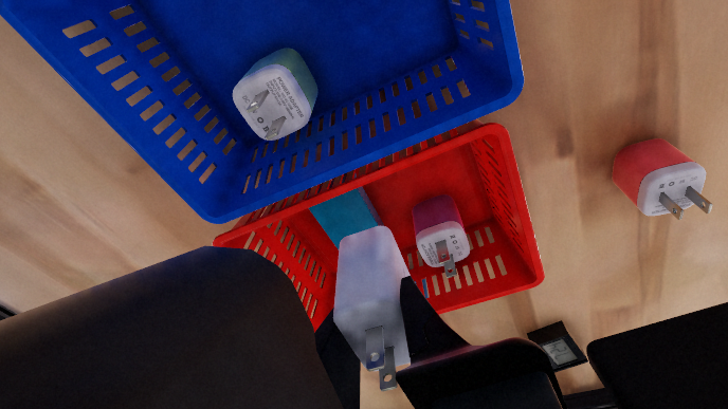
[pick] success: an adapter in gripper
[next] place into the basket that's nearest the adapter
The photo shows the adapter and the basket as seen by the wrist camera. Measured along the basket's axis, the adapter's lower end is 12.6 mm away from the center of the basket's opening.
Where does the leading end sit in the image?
(376, 260)
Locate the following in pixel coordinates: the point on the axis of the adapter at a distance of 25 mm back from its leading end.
(378, 298)
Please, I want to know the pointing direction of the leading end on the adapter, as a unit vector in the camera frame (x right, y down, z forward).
[-0.03, -0.57, 0.82]
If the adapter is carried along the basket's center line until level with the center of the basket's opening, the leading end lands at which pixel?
(376, 242)
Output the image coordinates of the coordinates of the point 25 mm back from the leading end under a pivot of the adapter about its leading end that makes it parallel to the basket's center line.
(376, 301)
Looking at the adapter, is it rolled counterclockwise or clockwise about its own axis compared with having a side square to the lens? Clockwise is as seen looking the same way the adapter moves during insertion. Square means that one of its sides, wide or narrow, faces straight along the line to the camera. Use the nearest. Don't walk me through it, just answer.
counterclockwise
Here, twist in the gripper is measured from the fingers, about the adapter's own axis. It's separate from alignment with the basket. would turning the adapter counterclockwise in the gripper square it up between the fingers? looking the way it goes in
yes
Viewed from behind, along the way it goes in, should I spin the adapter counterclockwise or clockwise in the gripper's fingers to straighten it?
counterclockwise
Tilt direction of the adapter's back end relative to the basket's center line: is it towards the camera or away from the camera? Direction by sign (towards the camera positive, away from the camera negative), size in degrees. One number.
+5
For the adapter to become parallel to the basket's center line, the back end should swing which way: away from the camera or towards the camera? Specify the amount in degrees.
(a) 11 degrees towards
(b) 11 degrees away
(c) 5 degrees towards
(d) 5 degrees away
d
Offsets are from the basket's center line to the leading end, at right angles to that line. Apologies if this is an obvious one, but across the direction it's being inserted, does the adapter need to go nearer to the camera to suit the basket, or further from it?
further
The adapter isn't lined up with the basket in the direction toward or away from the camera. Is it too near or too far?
Too near
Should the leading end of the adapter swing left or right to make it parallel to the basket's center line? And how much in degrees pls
1 degree right
